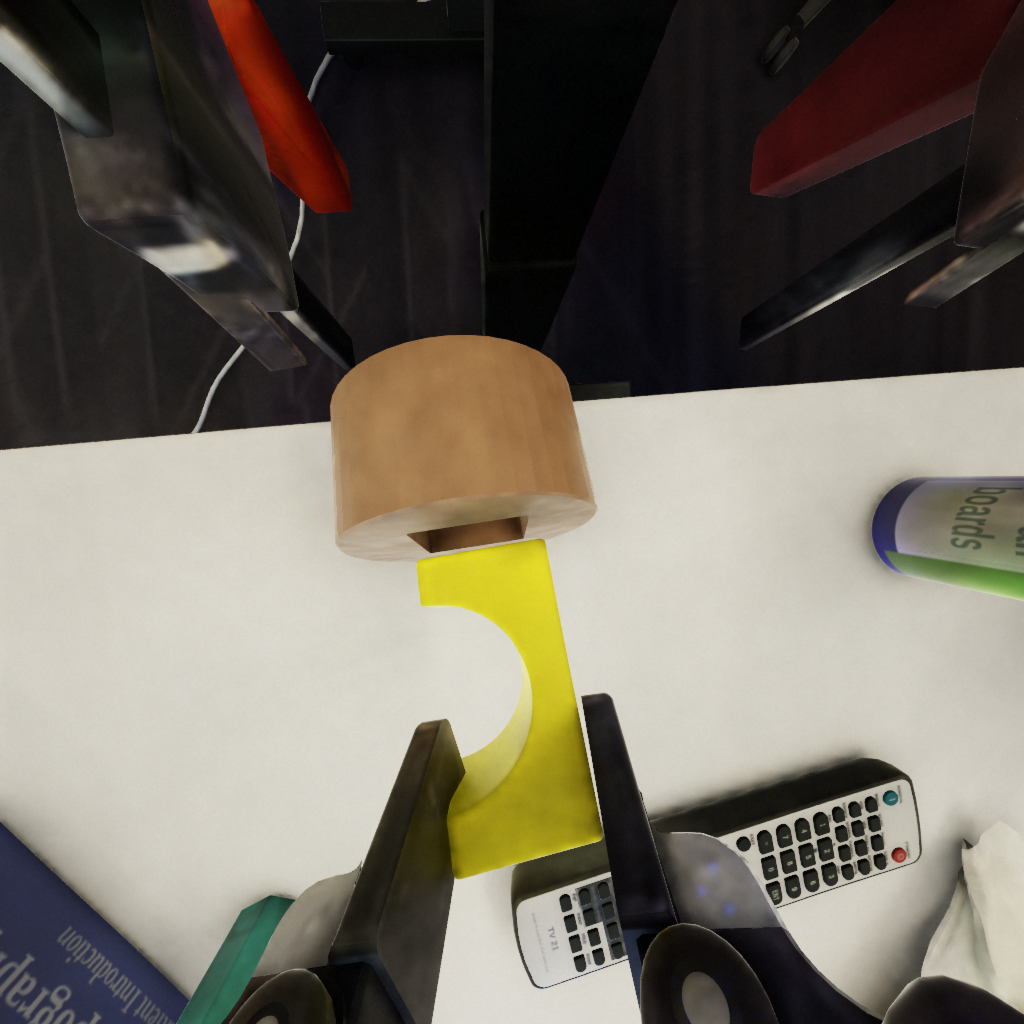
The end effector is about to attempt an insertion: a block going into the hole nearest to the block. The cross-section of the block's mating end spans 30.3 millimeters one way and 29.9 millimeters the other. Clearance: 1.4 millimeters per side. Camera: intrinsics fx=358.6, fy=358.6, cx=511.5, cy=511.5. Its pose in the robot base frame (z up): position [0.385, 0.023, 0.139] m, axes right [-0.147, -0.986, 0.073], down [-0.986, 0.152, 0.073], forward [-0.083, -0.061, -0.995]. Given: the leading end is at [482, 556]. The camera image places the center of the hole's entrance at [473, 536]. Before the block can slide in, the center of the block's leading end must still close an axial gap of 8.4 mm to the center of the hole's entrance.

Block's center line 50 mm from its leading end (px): [516, 769]
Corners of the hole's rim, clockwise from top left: [405, 533], [530, 514], [523, 538], [430, 553]
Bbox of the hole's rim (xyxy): [405, 514, 530, 553]
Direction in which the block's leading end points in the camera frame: [-0.18, -0.95, 0.24]
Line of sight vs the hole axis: 78.1°
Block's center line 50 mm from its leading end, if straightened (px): [512, 771]
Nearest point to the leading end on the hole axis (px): [477, 563]

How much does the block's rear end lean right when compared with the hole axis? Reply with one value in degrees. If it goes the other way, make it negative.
1.0

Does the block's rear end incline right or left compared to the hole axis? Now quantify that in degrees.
Right, 1.0°

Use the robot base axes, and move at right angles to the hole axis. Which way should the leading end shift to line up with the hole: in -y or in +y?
+y

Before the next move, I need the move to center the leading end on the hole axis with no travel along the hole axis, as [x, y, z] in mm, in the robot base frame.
[-4.2, 2.2, -11.8]

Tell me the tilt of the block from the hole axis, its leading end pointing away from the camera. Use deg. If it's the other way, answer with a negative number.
-0.6

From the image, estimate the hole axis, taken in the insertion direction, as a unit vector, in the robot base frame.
[0.94, 0.00, -0.34]

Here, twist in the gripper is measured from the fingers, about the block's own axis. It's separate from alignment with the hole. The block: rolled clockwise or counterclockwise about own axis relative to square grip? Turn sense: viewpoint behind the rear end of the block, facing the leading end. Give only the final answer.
Clockwise

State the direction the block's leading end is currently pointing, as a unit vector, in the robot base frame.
[0.95, 0.02, -0.33]

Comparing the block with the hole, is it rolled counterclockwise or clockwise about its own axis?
Clockwise

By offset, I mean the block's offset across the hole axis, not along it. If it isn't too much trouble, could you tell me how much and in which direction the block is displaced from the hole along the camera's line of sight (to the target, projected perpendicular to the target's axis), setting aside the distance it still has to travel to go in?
12.6 mm toward the camera

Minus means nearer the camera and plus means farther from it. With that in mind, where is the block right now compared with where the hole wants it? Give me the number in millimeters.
-12.6 mm
